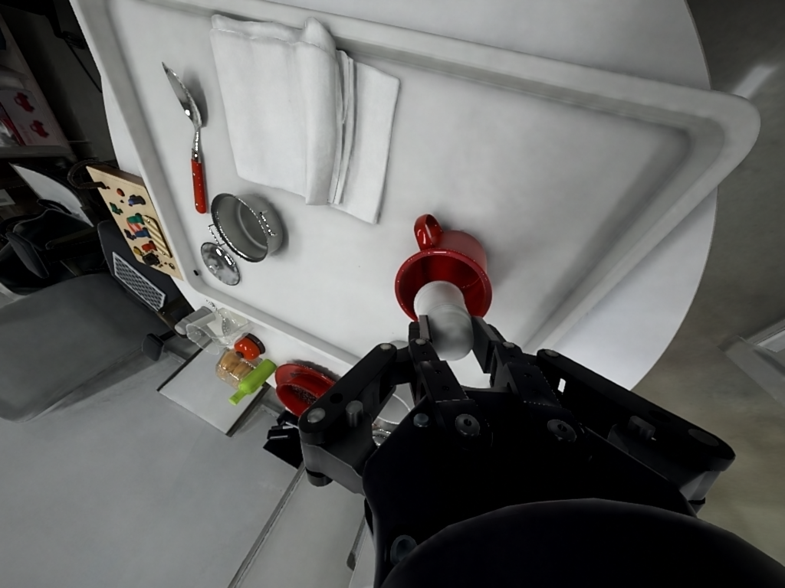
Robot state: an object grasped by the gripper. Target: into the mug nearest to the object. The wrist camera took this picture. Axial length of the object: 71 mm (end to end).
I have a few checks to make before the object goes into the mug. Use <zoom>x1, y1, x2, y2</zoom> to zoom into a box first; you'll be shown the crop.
<zoom>360, 190, 540, 370</zoom>
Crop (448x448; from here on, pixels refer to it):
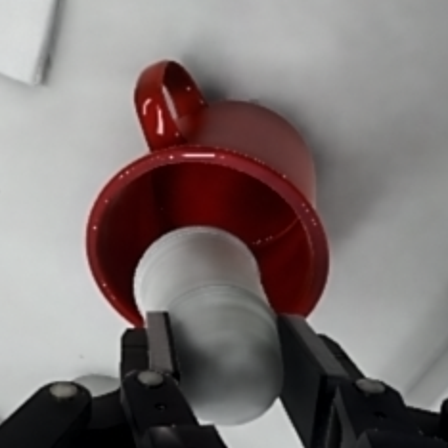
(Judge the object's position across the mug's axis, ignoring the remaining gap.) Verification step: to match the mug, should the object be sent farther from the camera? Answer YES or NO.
NO
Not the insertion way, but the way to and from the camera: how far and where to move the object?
3.0 mm closer to the camera
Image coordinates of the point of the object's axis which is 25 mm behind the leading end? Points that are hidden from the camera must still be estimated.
(206, 312)
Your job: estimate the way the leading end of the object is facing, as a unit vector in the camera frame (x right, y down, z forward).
[0.06, -0.32, 0.95]
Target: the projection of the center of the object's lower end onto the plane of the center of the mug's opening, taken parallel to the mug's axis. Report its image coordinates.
(201, 270)
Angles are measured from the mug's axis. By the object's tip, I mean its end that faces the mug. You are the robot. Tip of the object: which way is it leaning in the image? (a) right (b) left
b
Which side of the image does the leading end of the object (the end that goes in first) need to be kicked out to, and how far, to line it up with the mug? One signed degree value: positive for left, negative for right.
-14.0°
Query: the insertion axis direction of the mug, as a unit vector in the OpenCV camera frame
[0.35, -0.51, 0.78]
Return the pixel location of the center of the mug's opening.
(198, 262)
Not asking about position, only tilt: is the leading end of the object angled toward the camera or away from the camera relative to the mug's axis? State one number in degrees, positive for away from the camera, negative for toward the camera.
17.5
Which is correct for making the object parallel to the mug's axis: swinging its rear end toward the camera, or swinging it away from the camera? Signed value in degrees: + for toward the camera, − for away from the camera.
-17.5
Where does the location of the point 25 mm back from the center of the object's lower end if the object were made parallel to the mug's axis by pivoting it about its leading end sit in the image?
(181, 325)
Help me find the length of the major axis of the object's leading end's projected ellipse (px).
126
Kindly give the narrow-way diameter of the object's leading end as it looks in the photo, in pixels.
114
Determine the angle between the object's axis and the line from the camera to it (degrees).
22.7
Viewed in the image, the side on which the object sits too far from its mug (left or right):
Right
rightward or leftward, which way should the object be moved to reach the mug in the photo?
leftward
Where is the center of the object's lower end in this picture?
(196, 284)
